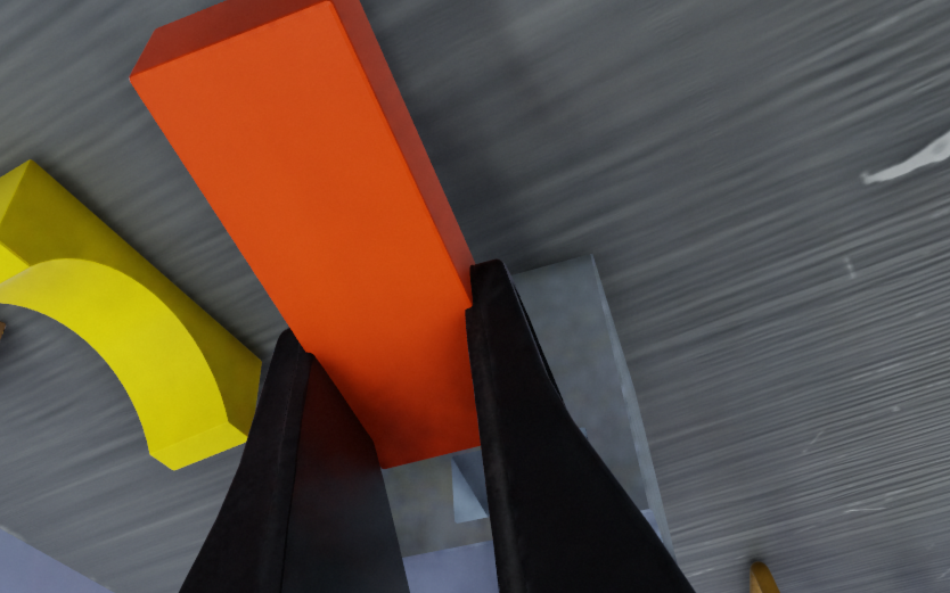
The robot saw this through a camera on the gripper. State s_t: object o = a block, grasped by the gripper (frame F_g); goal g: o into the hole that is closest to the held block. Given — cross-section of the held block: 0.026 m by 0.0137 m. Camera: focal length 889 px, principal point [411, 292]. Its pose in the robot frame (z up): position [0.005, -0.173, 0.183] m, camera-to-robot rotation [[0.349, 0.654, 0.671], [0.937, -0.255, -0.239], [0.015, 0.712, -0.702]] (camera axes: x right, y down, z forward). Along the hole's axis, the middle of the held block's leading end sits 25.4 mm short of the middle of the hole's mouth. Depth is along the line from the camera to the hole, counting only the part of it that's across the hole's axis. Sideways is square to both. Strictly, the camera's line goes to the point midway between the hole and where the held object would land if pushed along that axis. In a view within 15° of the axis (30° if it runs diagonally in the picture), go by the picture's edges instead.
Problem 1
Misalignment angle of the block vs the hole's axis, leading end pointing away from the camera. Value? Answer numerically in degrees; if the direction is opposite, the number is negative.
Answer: -5
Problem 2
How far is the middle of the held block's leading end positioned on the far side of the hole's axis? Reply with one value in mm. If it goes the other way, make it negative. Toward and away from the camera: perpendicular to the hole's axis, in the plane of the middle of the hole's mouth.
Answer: -1.8
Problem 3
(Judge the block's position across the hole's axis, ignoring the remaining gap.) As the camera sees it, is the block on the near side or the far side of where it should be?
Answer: the near side
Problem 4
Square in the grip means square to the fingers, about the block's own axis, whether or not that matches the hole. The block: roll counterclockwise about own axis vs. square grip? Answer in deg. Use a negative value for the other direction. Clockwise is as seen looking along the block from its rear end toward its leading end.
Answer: +1
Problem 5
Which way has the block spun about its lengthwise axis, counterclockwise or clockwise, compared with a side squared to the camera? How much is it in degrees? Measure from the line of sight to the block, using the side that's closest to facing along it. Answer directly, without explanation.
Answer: clockwise, 19°
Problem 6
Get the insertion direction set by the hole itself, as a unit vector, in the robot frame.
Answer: [1.00, 0.00, 0.00]
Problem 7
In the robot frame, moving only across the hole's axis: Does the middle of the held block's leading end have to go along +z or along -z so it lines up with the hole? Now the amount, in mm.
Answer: -z, 3.7 mm
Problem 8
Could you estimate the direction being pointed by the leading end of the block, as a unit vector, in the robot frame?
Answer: [1.00, 0.02, 0.09]
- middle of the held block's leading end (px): [454, 421]
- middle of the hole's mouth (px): [521, 474]
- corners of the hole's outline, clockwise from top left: [451, 456], [585, 426], [598, 494], [454, 523]
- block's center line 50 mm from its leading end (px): [329, 190]
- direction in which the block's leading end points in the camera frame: [0.37, 0.71, 0.60]
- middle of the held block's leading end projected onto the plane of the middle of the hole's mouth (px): [497, 497]
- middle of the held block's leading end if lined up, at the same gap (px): [481, 397]
